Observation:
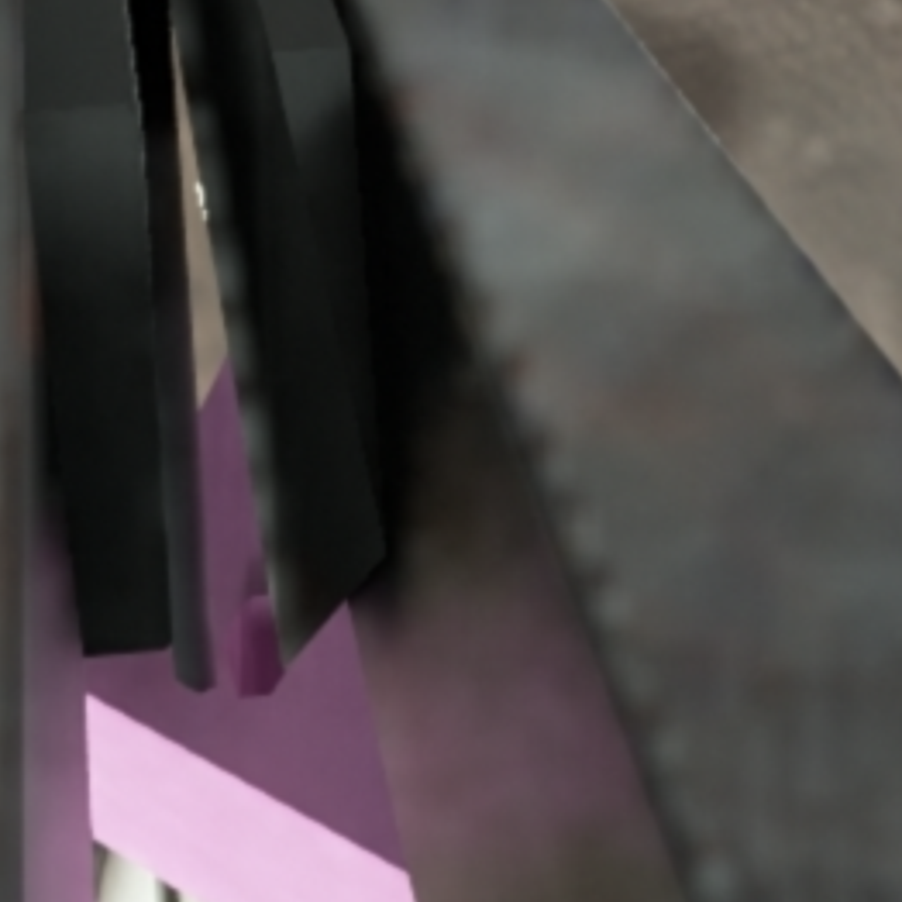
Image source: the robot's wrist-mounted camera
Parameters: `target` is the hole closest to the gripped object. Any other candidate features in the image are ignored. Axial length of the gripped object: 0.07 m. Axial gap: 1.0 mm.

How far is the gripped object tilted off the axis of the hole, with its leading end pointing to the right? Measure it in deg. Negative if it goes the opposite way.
2.9
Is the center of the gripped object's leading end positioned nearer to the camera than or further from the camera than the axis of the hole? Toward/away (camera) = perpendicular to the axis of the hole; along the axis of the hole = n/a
nearer
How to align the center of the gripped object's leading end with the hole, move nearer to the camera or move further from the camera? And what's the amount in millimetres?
further, 2.9 mm
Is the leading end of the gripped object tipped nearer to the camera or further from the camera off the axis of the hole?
nearer
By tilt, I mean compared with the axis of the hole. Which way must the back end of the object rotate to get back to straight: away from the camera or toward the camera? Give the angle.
Toward the camera, 24.9°
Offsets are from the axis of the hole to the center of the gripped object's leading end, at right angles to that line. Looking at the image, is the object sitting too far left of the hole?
Yes
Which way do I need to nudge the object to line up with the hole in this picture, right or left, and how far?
Right, 3.2 mm
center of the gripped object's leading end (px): (205, 690)
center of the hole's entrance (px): (260, 642)
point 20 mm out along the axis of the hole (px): (257, 452)
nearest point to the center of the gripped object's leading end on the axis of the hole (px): (260, 634)
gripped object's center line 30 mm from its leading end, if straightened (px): (183, 377)
